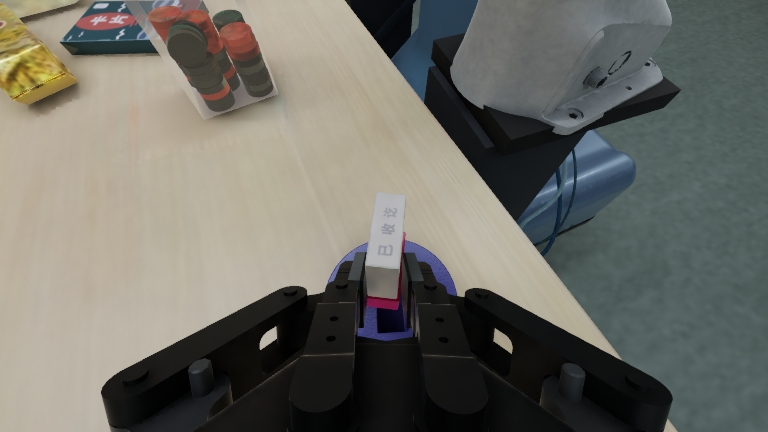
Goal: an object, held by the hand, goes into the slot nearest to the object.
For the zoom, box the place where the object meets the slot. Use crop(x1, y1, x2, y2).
crop(280, 200, 470, 390)
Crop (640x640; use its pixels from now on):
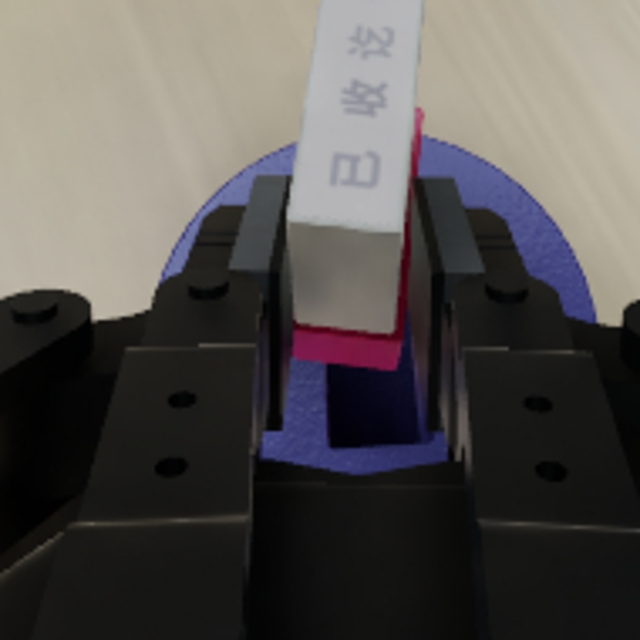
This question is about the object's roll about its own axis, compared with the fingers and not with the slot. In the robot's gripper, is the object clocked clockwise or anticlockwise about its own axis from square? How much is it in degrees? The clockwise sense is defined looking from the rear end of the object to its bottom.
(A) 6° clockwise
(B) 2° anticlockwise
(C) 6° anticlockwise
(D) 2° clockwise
A
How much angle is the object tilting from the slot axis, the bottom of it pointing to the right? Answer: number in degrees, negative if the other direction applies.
0
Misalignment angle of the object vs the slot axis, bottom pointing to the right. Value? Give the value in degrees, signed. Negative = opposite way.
0
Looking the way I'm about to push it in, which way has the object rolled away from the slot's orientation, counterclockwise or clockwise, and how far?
Clockwise, 10°.
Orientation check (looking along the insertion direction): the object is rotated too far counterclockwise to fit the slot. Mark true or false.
False
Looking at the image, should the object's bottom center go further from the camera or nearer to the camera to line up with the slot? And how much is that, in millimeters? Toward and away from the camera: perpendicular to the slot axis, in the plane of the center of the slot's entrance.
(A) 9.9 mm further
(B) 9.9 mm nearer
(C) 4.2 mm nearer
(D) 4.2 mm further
B
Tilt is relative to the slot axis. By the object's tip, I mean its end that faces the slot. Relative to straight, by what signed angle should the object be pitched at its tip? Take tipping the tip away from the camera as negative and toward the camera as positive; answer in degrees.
+2°
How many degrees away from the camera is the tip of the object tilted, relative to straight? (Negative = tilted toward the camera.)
2°
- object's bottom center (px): [356, 253]
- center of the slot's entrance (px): [373, 332]
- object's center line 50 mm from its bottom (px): [359, 142]
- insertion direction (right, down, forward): [0.00, 0.50, 0.87]
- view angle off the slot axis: 15°
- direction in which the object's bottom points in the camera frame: [0.00, 0.47, 0.89]
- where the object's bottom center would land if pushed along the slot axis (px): [356, 278]
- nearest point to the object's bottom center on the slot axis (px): [374, 310]
